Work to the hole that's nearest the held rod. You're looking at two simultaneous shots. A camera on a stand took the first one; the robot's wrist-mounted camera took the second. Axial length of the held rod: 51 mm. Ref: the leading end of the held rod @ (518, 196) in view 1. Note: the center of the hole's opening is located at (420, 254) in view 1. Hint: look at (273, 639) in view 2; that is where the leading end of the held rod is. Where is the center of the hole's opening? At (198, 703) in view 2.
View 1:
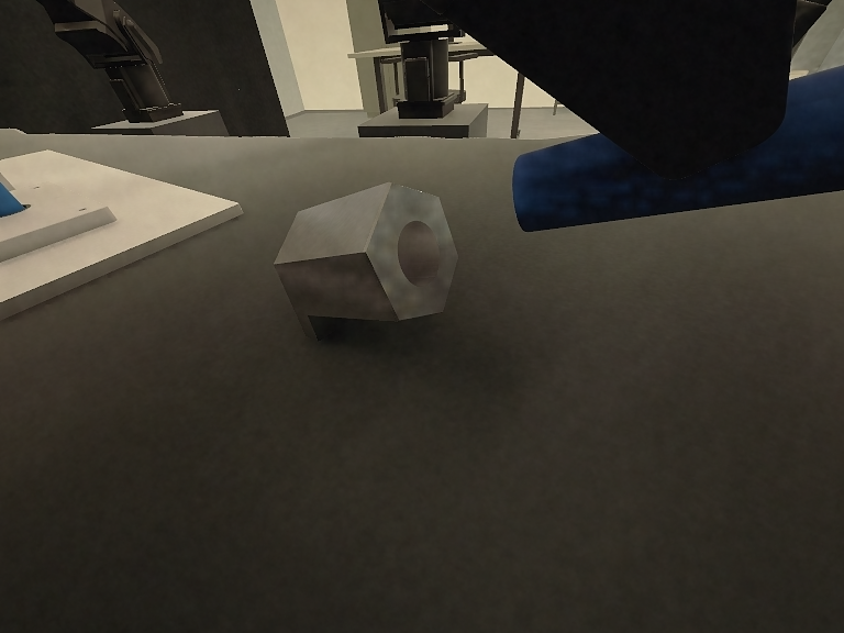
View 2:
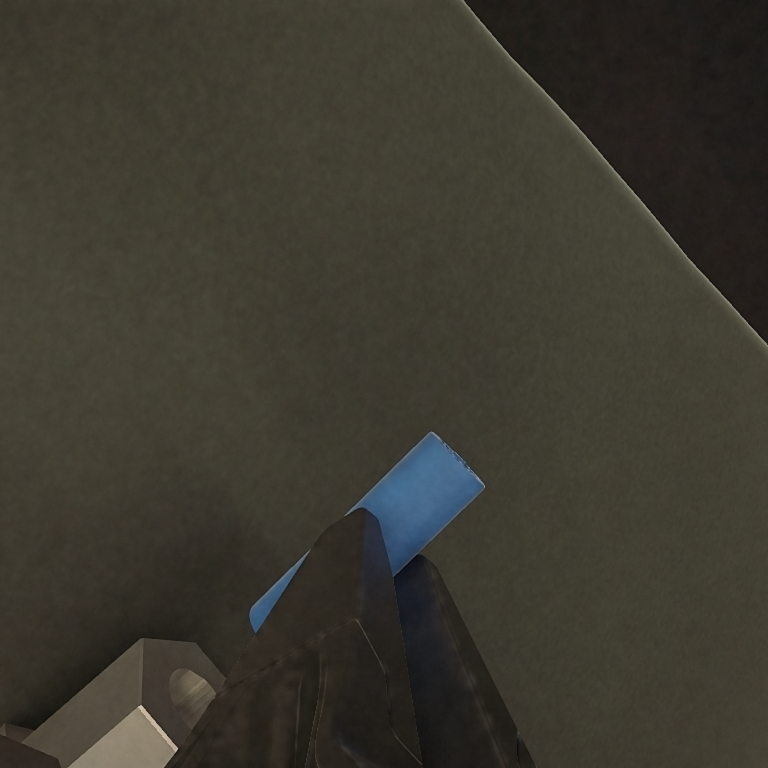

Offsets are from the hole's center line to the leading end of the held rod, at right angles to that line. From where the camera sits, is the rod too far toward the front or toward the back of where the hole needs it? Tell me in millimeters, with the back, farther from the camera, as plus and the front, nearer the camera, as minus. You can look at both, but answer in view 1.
+3.0 mm
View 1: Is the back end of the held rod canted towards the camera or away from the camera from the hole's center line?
away
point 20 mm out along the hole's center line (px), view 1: (493, 246)
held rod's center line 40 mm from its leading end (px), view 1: (835, 133)
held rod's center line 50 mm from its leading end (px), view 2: (456, 459)
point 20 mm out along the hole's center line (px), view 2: (269, 642)
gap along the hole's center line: 25.0 mm
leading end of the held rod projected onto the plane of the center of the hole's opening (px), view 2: (178, 720)
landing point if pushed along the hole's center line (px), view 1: (421, 216)
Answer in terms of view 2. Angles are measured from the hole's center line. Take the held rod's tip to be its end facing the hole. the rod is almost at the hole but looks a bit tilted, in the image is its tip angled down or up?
its tip is angled down.
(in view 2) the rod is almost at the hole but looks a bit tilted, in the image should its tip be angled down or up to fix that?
its tip should be angled up.
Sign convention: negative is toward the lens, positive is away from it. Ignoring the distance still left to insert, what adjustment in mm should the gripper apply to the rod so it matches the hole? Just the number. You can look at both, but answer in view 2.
9.6
